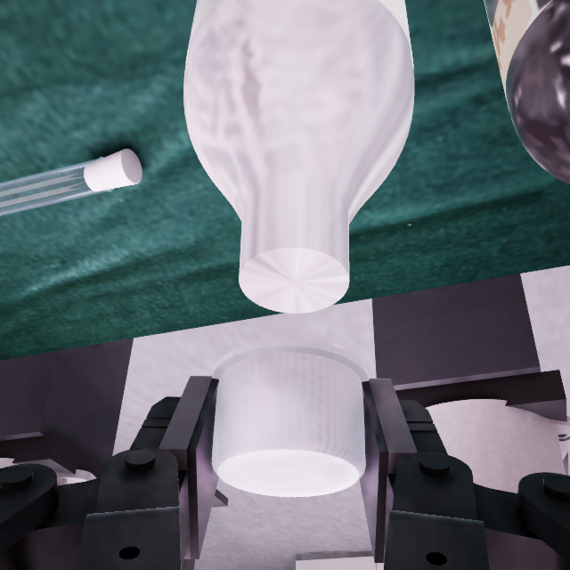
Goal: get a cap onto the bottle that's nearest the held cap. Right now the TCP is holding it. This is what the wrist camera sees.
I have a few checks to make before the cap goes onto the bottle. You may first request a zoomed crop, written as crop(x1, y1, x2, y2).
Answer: crop(120, 180, 440, 500)
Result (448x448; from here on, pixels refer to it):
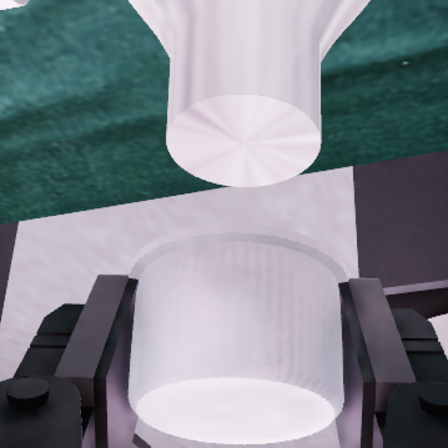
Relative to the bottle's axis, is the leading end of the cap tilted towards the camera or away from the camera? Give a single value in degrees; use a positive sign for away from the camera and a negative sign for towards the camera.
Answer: -1
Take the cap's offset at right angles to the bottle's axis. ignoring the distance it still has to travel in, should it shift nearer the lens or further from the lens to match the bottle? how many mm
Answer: nearer the lens, 4.8 mm
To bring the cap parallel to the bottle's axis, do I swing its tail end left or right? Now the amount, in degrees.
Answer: 0°
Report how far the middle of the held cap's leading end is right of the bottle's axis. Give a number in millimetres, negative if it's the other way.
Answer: -0.3
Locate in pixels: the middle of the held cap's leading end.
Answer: [238, 277]
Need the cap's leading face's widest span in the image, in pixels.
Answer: 218 px
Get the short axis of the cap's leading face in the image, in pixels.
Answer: 99 px
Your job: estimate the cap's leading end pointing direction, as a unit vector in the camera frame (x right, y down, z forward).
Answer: [0.03, -0.83, 0.56]
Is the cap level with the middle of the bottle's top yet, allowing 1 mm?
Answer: No
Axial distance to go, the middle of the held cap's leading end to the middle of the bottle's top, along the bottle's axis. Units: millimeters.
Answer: 22.6 mm
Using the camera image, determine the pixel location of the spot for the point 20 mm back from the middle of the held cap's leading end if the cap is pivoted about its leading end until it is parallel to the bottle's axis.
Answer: [235, 399]
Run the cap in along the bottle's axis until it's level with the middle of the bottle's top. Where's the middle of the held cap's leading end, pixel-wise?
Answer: [241, 160]
